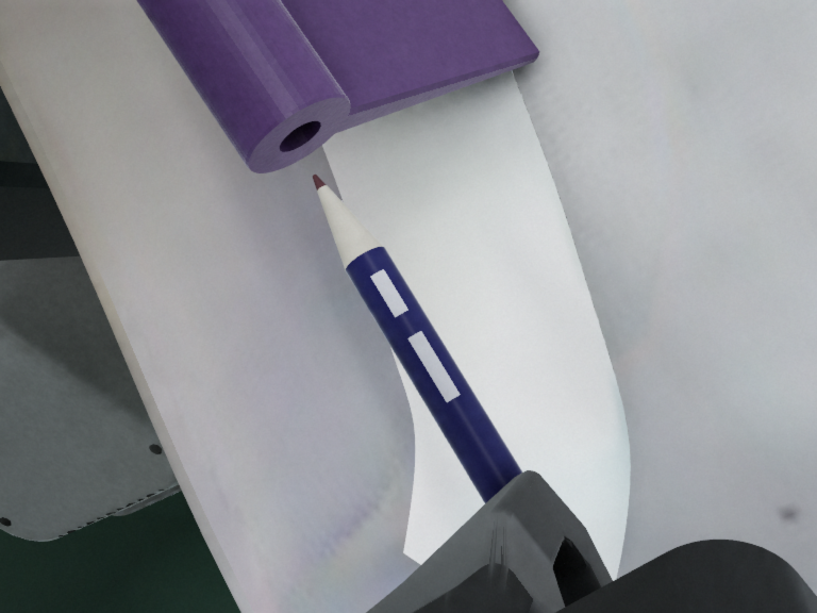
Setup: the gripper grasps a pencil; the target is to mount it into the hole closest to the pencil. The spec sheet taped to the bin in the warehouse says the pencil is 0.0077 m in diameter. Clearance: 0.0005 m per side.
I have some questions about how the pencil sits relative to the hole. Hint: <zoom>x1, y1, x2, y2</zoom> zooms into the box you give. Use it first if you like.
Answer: <zoom>210, 70, 480, 340</zoom>
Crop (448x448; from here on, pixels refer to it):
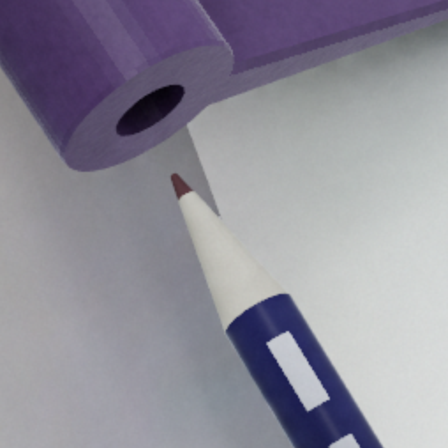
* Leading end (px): (172, 173)
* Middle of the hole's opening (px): (150, 110)
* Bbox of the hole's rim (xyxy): [116, 84, 184, 136]
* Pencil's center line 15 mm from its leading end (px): (244, 293)
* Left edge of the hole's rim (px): (116, 133)
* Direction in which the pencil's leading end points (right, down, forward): [-0.51, -0.83, 0.22]
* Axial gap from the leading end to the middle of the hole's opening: 8.9 mm
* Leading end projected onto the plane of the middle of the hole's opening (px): (126, 105)

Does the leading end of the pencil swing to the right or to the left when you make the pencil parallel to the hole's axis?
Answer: Left

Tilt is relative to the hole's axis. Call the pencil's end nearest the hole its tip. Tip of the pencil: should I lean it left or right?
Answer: Left.

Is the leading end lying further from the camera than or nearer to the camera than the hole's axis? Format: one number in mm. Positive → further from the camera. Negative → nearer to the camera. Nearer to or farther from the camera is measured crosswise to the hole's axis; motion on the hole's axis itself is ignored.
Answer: -5.1

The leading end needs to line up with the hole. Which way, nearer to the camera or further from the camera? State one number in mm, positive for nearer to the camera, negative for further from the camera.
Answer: -5.1

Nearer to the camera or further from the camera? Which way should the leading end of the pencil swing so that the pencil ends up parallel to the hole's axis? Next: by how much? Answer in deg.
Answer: 4 degrees nearer

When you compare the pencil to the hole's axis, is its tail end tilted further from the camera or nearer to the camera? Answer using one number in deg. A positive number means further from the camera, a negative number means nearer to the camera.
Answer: -4
